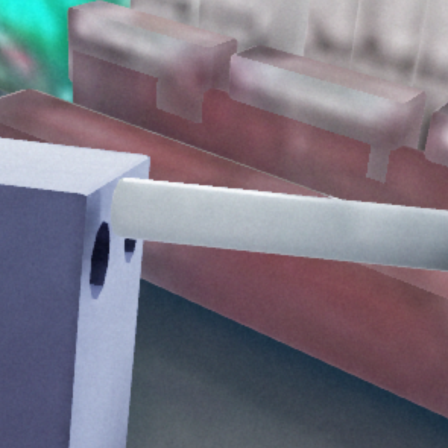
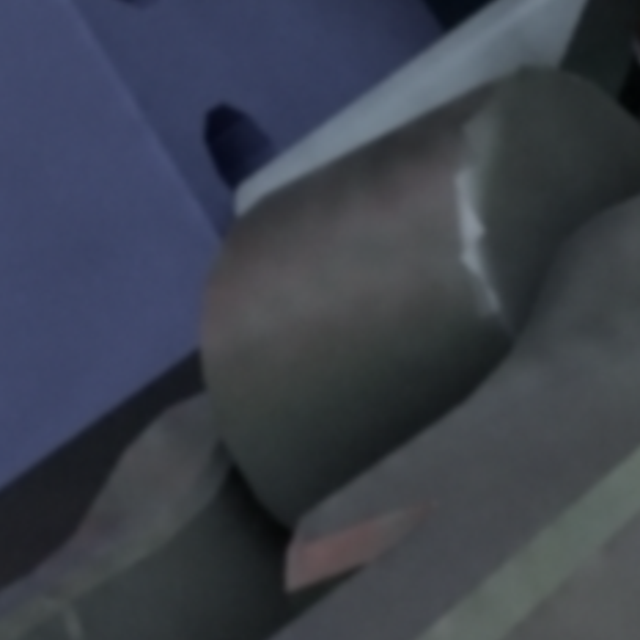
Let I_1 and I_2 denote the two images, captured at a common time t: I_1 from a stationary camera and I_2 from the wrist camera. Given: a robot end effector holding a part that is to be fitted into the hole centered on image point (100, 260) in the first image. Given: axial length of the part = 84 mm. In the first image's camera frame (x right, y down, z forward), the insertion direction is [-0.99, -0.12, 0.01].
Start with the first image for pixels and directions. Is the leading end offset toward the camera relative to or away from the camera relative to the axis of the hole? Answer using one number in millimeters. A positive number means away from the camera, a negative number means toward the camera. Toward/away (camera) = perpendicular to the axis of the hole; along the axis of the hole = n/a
-6.1

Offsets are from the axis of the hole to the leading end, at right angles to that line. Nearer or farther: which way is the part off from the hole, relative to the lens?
Nearer

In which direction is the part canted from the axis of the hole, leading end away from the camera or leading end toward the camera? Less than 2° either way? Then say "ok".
ok

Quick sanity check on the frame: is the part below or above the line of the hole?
Above
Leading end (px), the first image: (116, 207)
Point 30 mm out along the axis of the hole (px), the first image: (361, 291)
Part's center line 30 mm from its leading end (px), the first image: (394, 235)
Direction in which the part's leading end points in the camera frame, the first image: [-0.99, -0.10, 0.02]
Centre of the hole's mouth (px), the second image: (246, 159)
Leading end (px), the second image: (262, 226)
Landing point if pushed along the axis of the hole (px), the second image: (237, 243)
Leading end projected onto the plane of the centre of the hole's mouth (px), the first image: (95, 204)

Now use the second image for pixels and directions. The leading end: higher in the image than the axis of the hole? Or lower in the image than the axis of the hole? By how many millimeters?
Lower, 4.5 mm

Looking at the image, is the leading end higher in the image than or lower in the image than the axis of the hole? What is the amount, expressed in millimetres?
Lower, 4.5 mm
